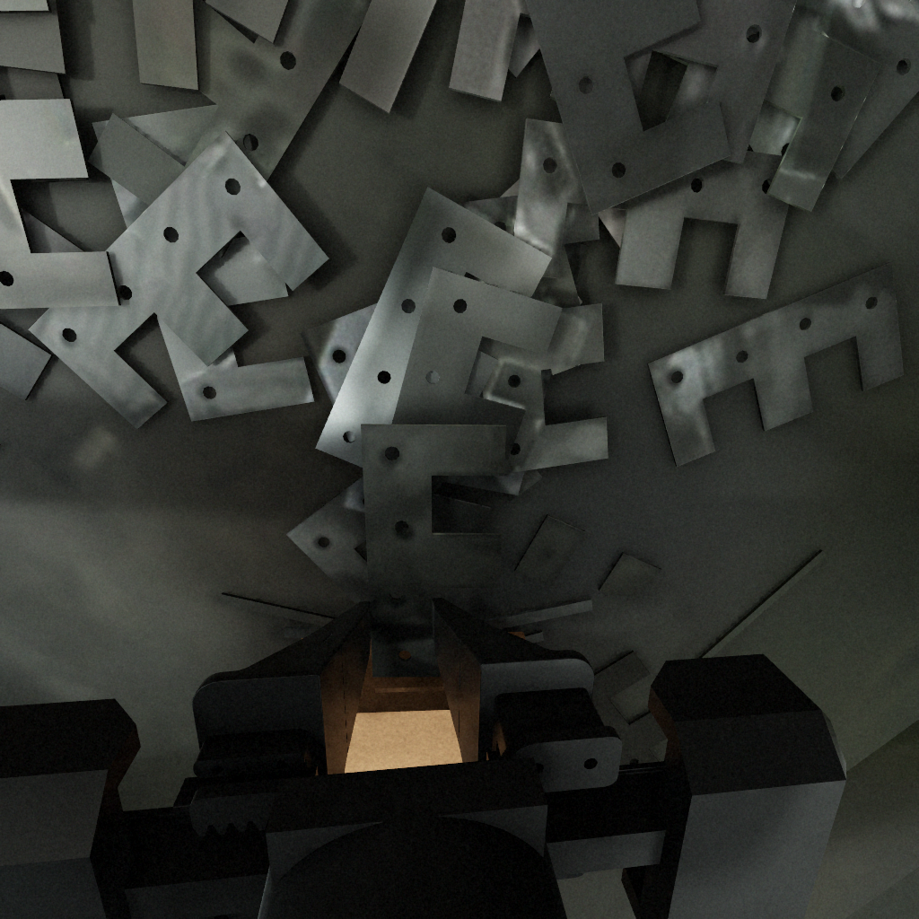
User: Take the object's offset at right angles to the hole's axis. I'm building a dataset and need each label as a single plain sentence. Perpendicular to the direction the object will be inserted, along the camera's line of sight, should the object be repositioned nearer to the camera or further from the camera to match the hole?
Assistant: It should be repositioned further from the camera.

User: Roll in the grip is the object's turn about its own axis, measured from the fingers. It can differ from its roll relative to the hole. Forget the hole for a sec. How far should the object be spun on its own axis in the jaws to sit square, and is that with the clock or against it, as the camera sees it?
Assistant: 6 degrees against the clock

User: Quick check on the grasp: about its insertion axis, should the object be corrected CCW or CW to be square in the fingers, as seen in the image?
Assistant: CCW

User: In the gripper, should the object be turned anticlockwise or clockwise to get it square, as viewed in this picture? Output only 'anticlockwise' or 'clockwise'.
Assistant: anticlockwise

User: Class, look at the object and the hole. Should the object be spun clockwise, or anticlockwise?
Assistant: anticlockwise

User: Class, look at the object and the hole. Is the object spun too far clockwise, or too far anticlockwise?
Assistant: clockwise

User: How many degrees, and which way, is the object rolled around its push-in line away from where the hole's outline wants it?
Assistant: 3° clockwise.
